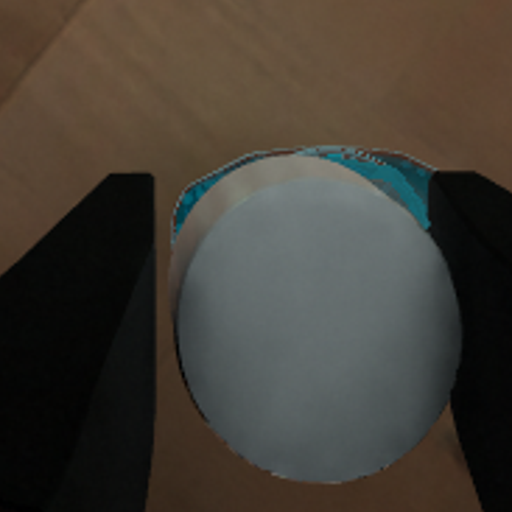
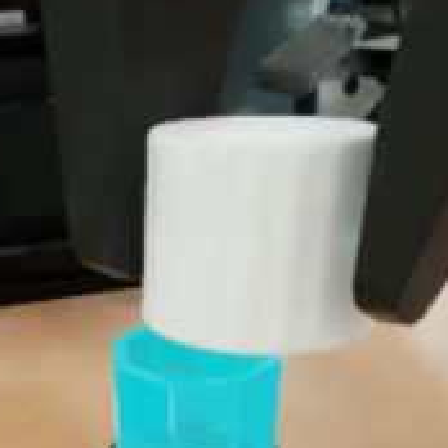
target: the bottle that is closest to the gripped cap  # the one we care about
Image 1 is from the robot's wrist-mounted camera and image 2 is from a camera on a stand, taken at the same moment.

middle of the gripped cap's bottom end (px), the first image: (294, 286)
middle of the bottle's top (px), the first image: (350, 251)
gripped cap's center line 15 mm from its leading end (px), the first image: (314, 319)
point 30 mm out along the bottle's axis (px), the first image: (396, 277)
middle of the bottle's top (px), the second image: (194, 349)
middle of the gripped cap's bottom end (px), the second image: (255, 317)
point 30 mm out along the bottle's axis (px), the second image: (200, 33)
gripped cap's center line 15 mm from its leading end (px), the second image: (264, 163)
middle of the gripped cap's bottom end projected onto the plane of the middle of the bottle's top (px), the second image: (254, 350)
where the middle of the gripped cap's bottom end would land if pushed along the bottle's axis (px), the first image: (292, 282)

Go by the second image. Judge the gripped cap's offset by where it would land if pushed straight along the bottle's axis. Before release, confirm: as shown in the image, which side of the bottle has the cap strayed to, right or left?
Right

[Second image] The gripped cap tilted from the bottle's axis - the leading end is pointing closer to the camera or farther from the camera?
closer

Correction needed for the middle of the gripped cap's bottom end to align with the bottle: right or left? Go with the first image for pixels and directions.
right

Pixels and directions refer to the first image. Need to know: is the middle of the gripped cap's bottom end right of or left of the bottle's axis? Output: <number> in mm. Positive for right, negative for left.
-6
